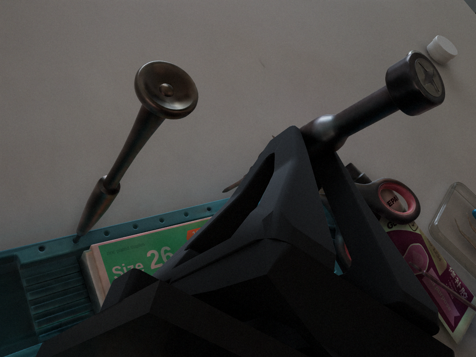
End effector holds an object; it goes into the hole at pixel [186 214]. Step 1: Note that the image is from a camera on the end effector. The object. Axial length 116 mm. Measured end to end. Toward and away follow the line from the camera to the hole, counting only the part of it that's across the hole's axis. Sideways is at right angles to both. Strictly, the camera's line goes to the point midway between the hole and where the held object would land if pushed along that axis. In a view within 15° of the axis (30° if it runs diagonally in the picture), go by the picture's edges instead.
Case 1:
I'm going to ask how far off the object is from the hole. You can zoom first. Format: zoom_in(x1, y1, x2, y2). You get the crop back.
zoom_in(180, 150, 280, 250)
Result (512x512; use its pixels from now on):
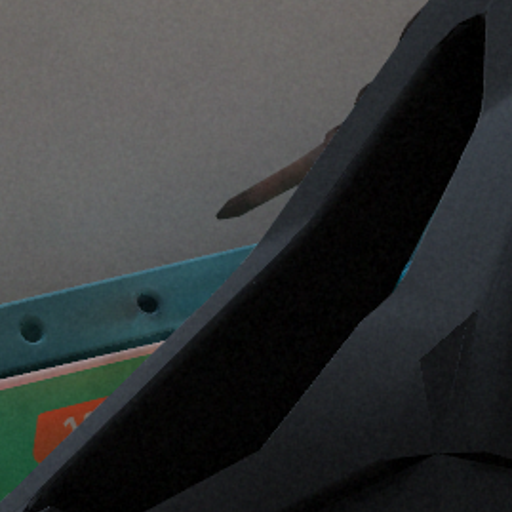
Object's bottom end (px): (218, 216)
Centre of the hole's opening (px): (32, 330)
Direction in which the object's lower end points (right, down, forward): [-0.56, 0.32, 0.76]
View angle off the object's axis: 38 degrees
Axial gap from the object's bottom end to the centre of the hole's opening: 30.8 mm
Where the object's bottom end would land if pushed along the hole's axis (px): (103, 353)
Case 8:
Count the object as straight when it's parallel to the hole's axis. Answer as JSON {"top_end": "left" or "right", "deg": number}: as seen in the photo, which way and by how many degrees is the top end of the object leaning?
{"top_end": "right", "deg": 13}
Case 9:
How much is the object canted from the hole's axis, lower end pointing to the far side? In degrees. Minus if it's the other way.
4
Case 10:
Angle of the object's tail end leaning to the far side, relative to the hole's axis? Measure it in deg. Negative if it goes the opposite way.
-4
